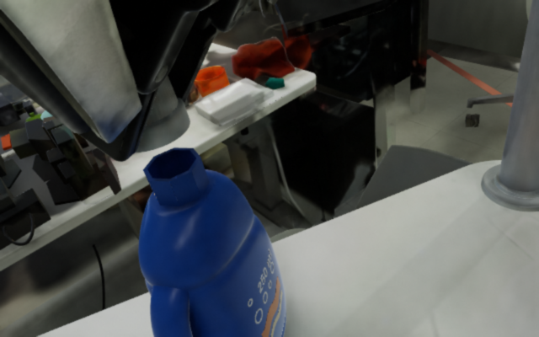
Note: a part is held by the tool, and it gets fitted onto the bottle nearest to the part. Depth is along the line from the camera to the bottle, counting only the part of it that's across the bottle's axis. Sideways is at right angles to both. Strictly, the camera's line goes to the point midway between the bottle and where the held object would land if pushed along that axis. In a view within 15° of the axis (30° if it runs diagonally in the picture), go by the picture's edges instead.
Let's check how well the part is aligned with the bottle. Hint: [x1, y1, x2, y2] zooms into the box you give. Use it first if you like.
[90, 80, 220, 210]
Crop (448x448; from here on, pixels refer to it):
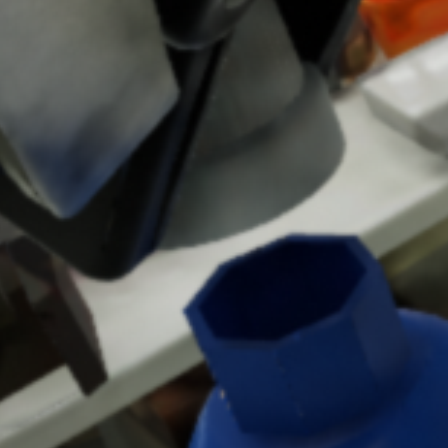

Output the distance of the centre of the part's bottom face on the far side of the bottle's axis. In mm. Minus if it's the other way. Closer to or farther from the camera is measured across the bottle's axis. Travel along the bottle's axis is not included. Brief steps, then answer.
Bottom at [219, 180], bottle at [282, 288]
Gap along the axis ≈ 10.9 mm
Pushed straight on, it lands at [256, 271]
Its miss has a component of 25.3 px further from the camera
Scale that way ≈ 5.23 px/mm
Offset = 25.3 / 5.23 = 4.8 mm
So: 4.8
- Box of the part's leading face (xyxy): [88, 114, 346, 256]
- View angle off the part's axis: 63 degrees
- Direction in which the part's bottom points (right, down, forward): [0.18, 0.79, 0.59]
